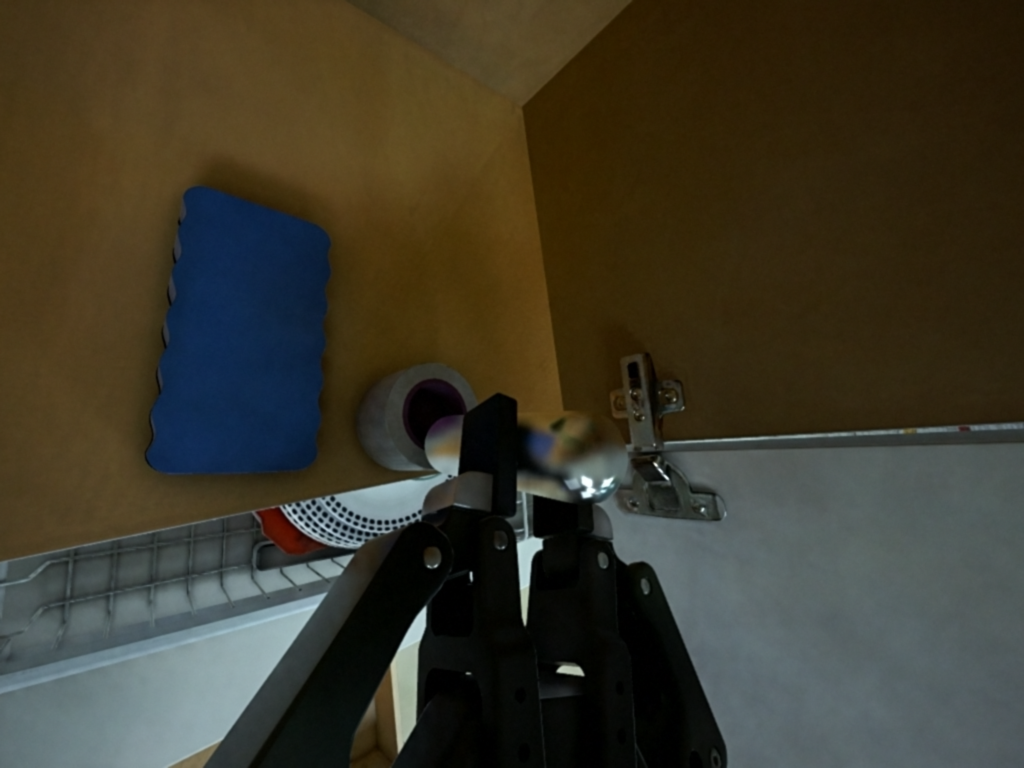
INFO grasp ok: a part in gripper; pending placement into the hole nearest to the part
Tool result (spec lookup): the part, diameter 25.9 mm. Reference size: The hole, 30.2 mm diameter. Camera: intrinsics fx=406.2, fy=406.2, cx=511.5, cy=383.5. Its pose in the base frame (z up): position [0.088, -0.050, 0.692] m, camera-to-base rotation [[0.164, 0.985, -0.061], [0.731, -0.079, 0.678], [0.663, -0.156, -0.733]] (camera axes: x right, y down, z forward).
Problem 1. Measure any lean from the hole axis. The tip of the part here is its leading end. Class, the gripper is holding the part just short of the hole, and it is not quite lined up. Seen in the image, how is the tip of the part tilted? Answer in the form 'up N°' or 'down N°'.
up 4°

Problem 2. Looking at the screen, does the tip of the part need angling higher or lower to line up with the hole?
Lower

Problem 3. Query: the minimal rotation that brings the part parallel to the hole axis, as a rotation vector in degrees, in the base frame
[-8, -4, 0]

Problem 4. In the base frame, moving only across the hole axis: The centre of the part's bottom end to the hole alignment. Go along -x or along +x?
-x

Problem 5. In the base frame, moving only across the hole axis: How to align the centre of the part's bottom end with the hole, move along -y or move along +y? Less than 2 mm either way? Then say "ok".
ok

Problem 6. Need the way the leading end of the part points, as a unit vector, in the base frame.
[-0.06, 0.13, -0.99]

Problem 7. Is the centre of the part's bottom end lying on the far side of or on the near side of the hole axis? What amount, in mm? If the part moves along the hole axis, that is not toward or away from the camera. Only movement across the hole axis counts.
1 mm to the near side

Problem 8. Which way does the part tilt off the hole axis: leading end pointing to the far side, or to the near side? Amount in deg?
8° to the far side

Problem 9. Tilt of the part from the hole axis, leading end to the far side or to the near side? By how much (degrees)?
8° to the far side
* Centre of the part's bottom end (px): [450, 444]
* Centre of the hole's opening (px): [436, 415]
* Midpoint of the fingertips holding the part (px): [525, 419]
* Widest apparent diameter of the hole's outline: 64 px
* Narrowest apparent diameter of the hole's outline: 55 px
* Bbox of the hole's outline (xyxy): [407, 383, 463, 447]
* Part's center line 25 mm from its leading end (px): [478, 447]
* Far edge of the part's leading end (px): [475, 440]
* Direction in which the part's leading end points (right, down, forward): [-0.57, 0.08, 0.82]
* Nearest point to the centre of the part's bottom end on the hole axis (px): [448, 412]
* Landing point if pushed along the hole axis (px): [438, 445]
